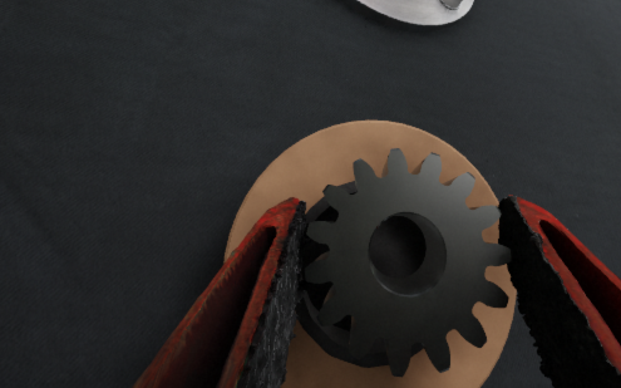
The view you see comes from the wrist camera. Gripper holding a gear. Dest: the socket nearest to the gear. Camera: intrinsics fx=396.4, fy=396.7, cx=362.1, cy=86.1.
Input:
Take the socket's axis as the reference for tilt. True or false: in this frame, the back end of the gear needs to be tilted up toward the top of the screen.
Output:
False

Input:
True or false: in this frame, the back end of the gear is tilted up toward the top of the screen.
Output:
True

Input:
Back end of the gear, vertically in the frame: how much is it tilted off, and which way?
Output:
4°, up

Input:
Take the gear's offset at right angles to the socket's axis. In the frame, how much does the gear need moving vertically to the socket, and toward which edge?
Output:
6.8 mm, toward the bottom edge

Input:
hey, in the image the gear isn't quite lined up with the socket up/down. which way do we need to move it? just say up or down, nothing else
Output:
down

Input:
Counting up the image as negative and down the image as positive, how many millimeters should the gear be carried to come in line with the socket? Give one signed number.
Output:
+6.8 mm

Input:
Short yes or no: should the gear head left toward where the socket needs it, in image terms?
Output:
Yes

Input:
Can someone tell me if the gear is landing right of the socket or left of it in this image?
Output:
It's landing right of it.

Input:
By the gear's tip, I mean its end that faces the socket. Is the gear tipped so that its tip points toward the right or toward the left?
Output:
Its tip points toward the right.

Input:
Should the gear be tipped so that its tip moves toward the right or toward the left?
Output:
Its tip should move toward the left.
